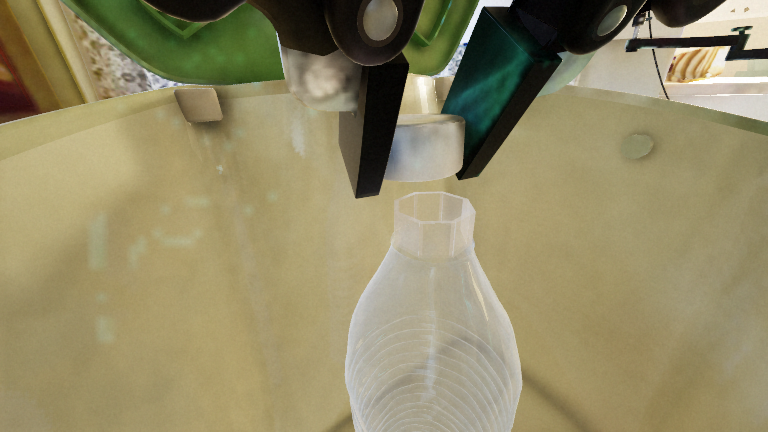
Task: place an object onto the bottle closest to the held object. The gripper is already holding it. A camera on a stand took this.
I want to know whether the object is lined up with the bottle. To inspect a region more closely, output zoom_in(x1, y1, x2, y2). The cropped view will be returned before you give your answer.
zoom_in(300, 70, 520, 290)
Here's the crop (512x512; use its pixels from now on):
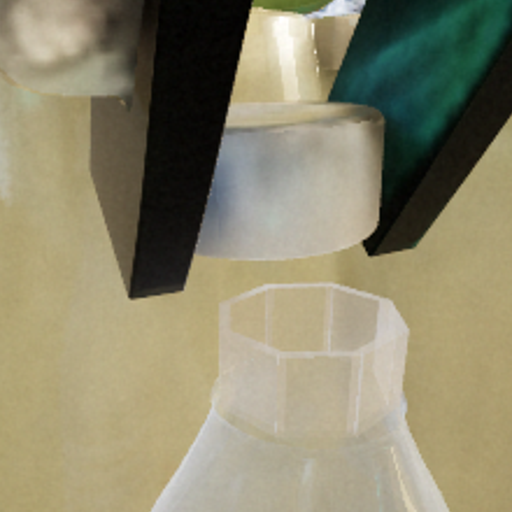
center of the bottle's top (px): [308, 315]
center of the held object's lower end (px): [262, 228]
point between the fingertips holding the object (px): [253, 215]
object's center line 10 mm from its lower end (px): [261, 147]
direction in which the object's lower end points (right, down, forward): [0.05, 0.90, 0.43]
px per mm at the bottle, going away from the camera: 3.4
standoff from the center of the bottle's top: 8.4 mm
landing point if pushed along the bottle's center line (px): [261, 289]
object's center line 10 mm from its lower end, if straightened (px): [262, 147]

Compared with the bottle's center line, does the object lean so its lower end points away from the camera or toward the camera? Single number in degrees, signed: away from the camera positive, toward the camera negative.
0

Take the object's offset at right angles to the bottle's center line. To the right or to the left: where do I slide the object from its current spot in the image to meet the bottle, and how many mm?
To the right, 6.0 mm

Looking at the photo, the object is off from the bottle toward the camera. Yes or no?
No

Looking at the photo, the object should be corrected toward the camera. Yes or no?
Yes
